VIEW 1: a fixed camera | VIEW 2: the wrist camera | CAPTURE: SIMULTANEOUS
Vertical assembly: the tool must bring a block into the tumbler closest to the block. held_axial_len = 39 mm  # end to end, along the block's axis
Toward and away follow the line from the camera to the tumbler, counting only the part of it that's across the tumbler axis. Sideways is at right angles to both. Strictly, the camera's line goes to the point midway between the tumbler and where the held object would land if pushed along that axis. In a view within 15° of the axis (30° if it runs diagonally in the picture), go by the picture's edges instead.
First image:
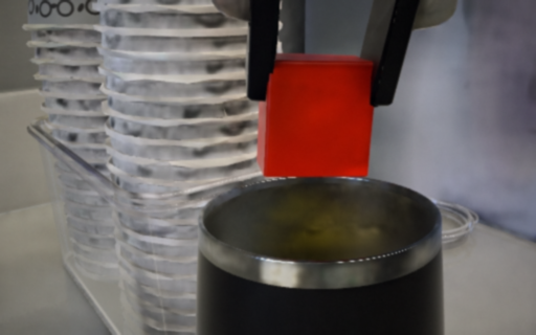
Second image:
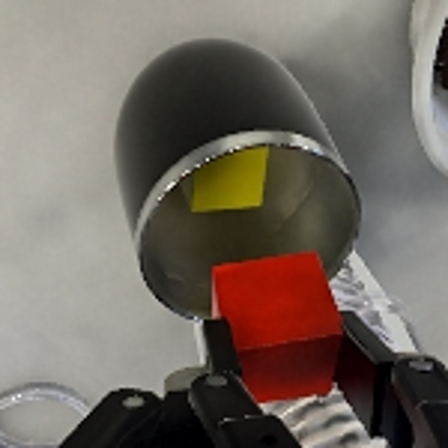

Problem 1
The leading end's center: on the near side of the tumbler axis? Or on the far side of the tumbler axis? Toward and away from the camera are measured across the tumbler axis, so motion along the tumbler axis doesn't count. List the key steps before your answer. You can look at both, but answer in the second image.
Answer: The second image: leading end at (260, 286), tumbler at (250, 245)
The first image: leading end at (309, 170), tumbler at (317, 211)
Let g be the gap along the axis, d the offset away from the second image's camera, and s the offset to the right in the second image
s ≈ -1.8 mm
In the second image it looks 14.2 mm out along the axis: 0.65 g + 0.76 d + 0.01 s = 14.2
In the first image it looks 13.9 mm out along the axis: 0.93 g + 0.32 d - 0.18 s = 13.9
Solving: g = 11.6 mm, d = 8.8 mm
Final answer: Far side
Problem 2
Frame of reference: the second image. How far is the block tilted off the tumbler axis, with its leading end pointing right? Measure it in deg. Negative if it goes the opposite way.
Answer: +7
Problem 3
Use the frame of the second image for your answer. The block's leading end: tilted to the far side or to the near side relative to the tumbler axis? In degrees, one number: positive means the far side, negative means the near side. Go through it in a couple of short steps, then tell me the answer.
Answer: If it were straight, the block would be seen about 44° from end-on
It's seen about 50° from end-on
Its rear end leans 50 - 44 = 6° to the far side, so its leading end points to the near side
Final answer: -6
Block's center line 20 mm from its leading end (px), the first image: (312, 111)
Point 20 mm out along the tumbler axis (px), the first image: (317, 153)
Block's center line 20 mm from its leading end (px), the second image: (271, 332)
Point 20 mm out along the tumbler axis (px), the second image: (265, 283)
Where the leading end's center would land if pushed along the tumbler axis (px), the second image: (252, 265)
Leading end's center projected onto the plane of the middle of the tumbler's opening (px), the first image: (309, 202)
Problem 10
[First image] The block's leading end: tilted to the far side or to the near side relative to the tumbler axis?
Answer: Near side
